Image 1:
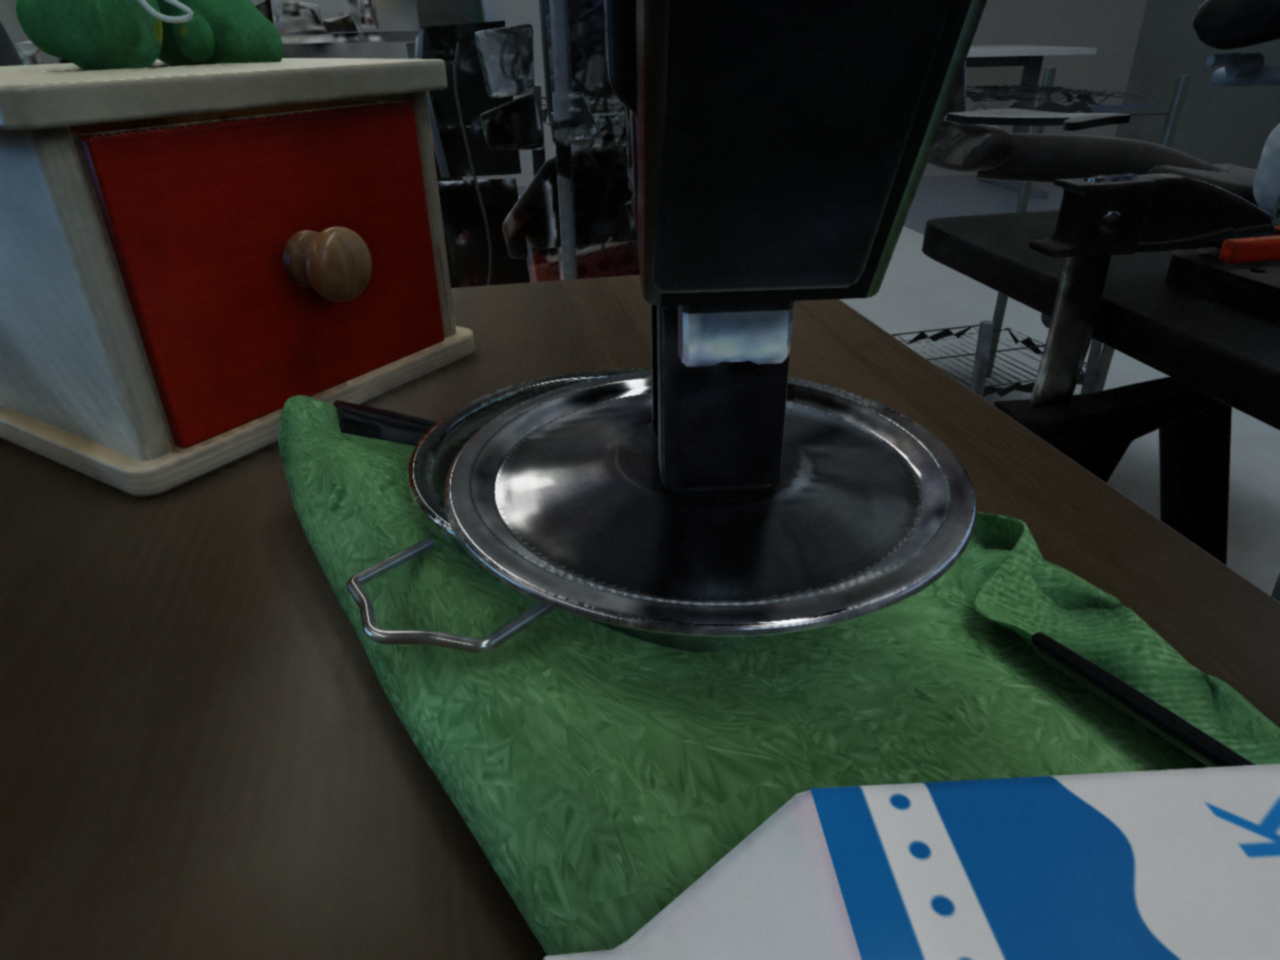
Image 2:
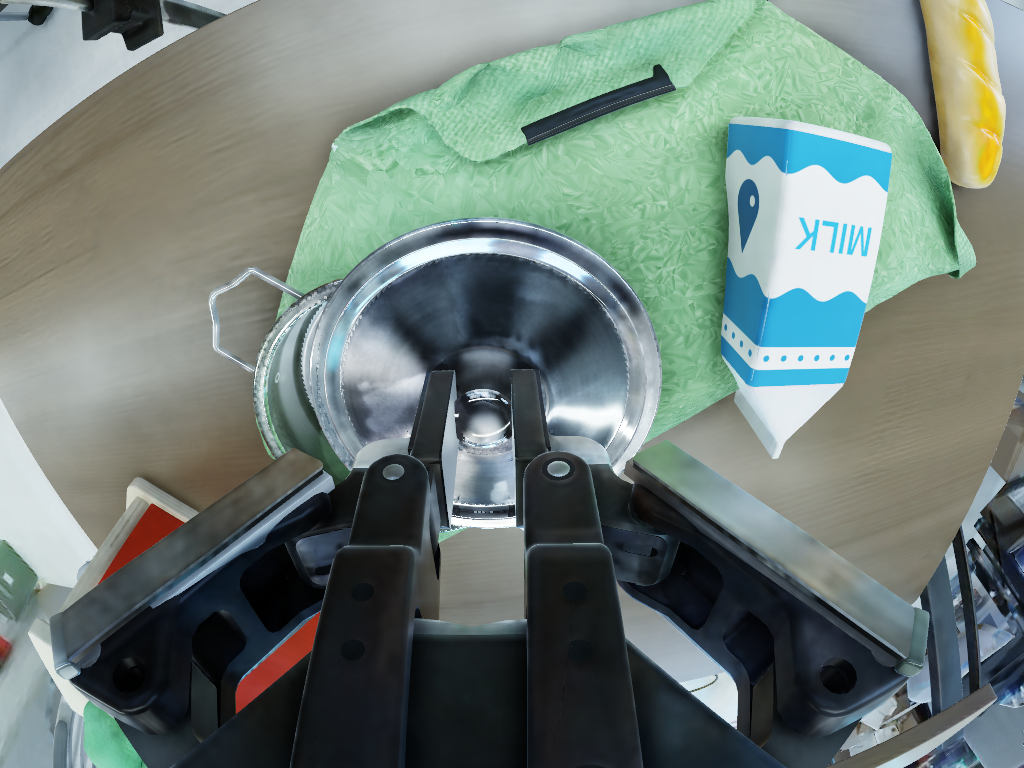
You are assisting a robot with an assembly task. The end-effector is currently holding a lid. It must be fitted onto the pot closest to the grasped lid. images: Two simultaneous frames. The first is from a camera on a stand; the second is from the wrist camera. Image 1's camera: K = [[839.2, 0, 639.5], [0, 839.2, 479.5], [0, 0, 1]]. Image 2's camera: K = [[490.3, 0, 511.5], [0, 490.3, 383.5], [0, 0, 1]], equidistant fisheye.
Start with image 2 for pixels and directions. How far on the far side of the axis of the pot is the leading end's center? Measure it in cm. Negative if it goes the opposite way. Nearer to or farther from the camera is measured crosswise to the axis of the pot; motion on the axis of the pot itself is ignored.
-2.13
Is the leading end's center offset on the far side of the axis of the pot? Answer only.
no
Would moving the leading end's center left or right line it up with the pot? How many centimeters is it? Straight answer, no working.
left, 2.35 cm
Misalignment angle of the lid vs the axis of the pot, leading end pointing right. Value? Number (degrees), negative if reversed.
-1
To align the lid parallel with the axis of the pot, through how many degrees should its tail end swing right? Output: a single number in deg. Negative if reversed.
-1
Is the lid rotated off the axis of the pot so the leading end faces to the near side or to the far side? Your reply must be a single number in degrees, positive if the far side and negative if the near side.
1
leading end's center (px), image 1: [704, 475]
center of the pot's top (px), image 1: [627, 444]
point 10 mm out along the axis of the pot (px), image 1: [626, 404]
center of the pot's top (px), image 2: [396, 426]
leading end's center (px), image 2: [484, 396]
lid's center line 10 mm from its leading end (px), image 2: [483, 416]
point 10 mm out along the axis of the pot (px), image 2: [389, 446]
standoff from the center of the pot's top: 0.66 cm
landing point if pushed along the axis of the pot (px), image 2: [485, 385]
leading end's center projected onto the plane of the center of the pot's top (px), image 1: [704, 504]
